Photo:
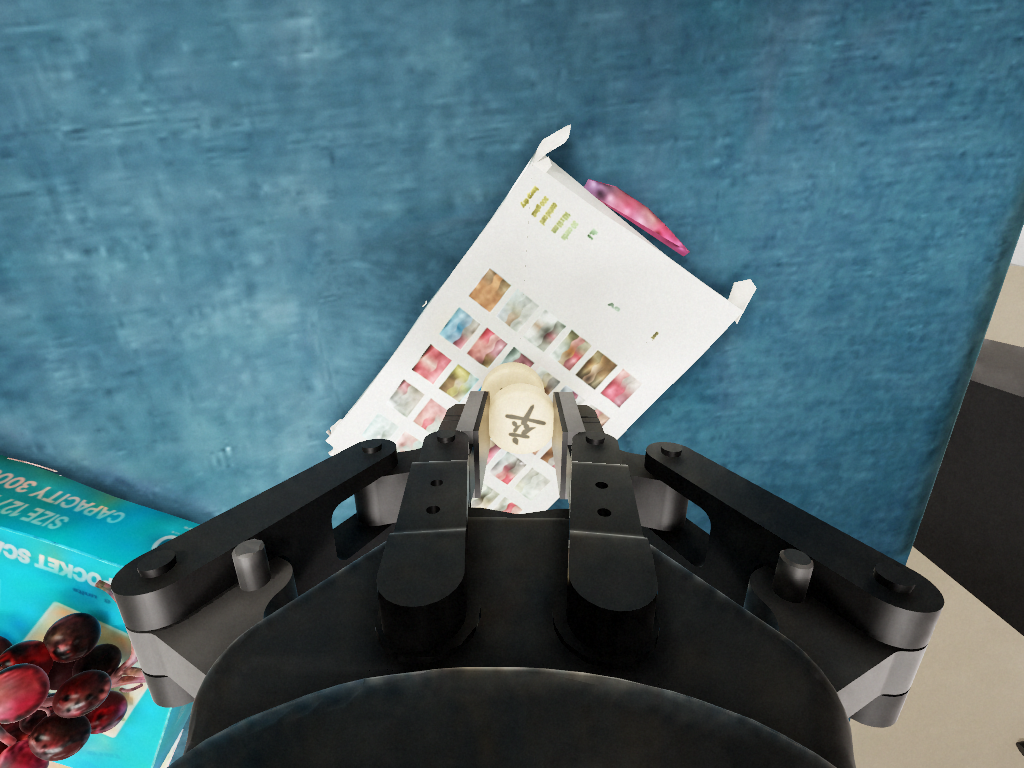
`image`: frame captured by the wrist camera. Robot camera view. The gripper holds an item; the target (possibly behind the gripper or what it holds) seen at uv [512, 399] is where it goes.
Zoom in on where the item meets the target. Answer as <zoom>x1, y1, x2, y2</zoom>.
<zoom>410, 320, 580, 490</zoom>
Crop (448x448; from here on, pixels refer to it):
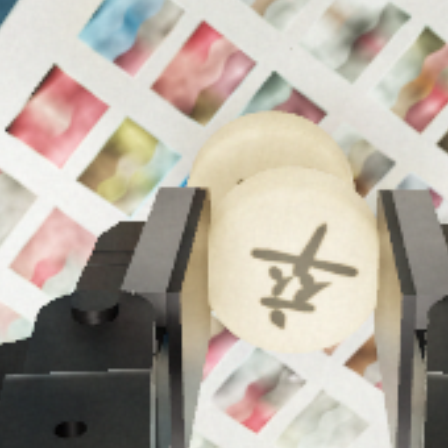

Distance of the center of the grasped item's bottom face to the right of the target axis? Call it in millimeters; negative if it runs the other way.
3.7

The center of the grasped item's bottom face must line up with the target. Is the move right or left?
Left

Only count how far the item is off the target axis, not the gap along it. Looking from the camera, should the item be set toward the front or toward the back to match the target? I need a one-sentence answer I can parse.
It should be set toward the front.

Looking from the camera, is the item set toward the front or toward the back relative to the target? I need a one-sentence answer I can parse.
It is set toward the back.

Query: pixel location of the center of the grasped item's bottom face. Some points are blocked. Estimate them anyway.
(293, 246)

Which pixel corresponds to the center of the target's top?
(269, 209)

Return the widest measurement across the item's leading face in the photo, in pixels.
176

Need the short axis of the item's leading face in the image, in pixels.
160

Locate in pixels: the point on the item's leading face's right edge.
(381, 251)

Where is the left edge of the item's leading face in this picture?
(205, 241)

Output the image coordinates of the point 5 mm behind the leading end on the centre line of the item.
(292, 260)

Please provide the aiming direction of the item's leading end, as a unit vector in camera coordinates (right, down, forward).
[0.03, -0.34, 0.94]

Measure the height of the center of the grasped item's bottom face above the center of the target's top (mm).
4.6

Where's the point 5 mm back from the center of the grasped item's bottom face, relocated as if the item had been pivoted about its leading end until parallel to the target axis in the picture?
(292, 260)

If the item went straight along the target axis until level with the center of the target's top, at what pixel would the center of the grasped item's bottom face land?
(293, 234)
